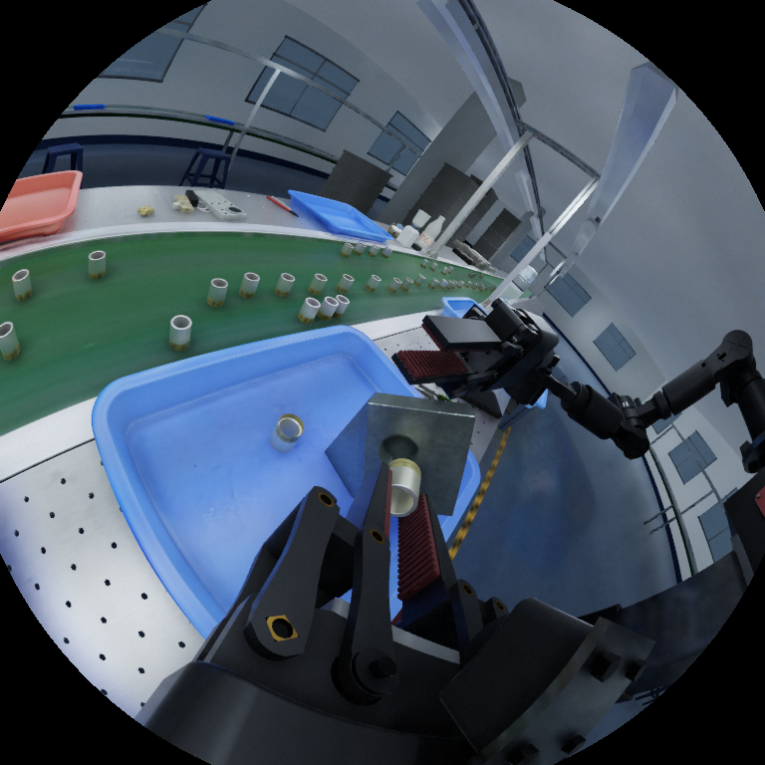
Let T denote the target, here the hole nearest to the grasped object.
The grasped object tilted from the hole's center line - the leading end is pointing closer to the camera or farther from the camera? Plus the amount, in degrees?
0°
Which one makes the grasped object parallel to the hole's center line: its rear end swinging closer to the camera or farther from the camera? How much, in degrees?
0°
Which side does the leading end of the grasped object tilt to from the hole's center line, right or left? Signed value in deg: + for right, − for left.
0
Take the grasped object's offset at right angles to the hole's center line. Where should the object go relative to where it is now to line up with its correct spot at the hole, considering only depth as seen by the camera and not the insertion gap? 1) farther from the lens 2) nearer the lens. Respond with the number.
2
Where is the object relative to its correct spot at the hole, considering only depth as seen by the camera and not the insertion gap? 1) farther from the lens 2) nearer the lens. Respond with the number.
1
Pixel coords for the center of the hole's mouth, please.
(398, 453)
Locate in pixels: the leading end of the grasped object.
(402, 473)
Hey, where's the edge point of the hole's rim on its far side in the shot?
(394, 470)
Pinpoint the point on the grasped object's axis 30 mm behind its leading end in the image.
(396, 501)
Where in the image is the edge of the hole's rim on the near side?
(401, 435)
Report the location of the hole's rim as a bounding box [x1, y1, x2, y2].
[378, 434, 418, 470]
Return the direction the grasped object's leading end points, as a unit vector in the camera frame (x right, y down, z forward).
[0.17, -0.24, 0.96]
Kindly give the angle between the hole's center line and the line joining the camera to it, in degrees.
28°
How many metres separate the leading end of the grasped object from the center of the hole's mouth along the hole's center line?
0.016 m
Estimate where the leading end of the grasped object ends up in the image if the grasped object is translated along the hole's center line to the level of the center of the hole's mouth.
(405, 461)
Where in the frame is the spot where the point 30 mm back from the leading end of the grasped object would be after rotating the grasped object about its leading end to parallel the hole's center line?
(397, 501)
